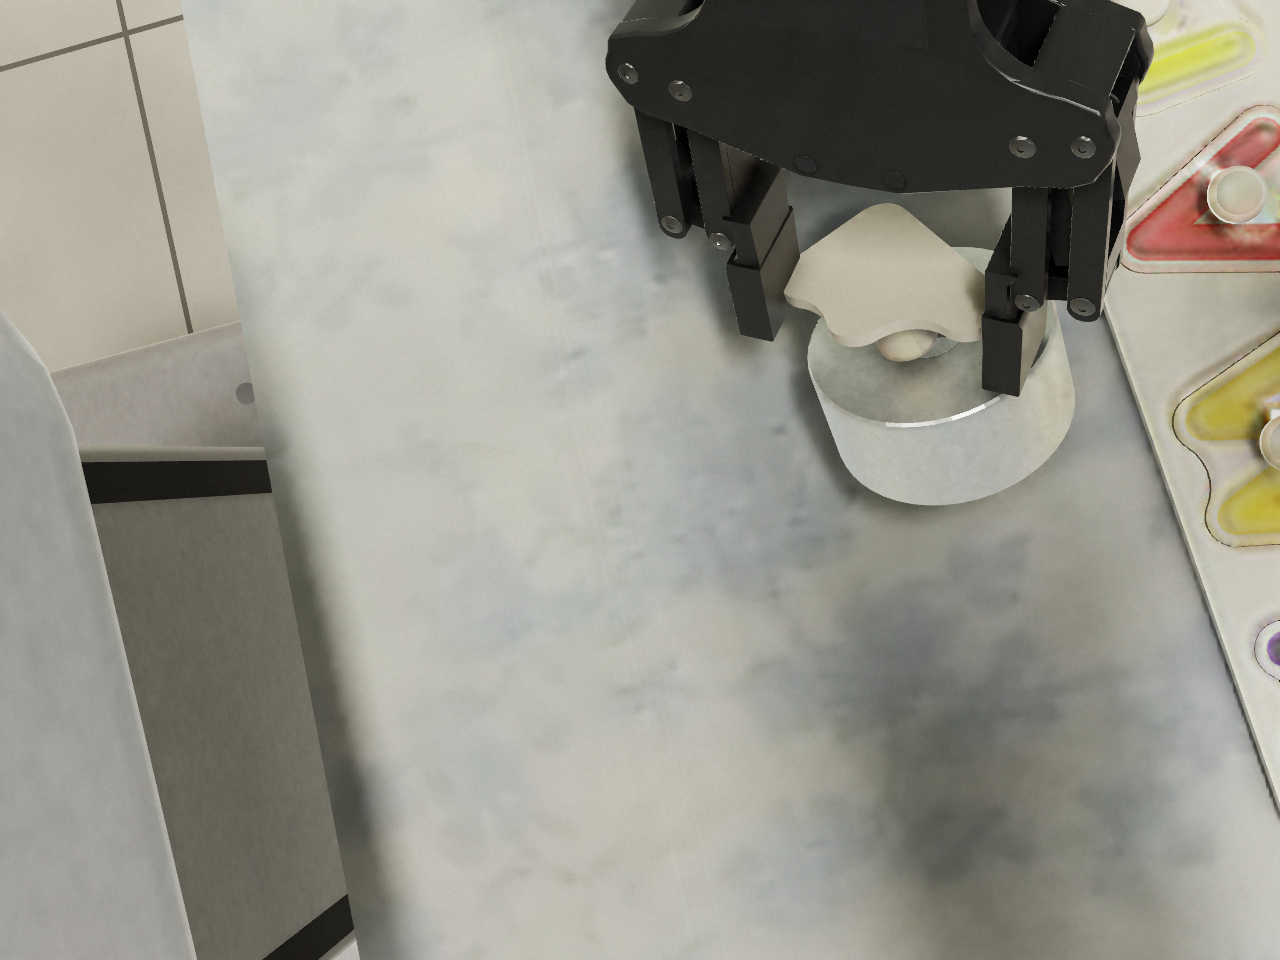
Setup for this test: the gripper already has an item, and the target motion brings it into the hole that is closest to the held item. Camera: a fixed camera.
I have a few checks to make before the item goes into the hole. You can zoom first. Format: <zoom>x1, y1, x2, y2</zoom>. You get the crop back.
<zoom>810, 230, 1010, 430</zoom>
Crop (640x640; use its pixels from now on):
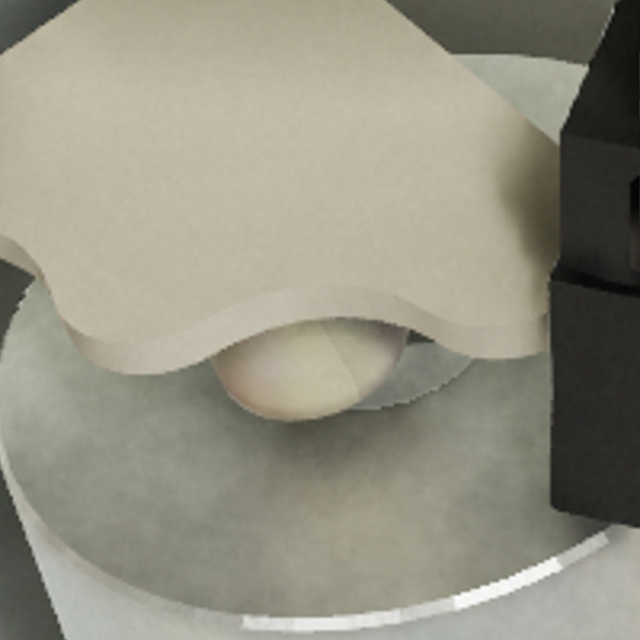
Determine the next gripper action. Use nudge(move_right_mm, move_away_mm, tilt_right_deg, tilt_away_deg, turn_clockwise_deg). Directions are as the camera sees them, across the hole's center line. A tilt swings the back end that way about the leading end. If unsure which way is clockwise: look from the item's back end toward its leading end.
nudge(4.2, 4.3, 3, 3, 0)
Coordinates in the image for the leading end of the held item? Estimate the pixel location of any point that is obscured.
(323, 369)
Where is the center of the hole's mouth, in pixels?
(379, 324)
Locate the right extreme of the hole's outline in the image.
(495, 288)
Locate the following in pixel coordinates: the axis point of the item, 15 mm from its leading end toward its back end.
(258, 212)
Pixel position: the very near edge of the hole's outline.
(404, 402)
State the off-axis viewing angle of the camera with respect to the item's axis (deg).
44°
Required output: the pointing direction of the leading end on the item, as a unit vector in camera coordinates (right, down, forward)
[0.38, 0.58, 0.72]
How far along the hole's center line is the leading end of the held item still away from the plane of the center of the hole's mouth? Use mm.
1.8 mm
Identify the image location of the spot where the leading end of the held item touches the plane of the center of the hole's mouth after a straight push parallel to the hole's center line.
(329, 388)
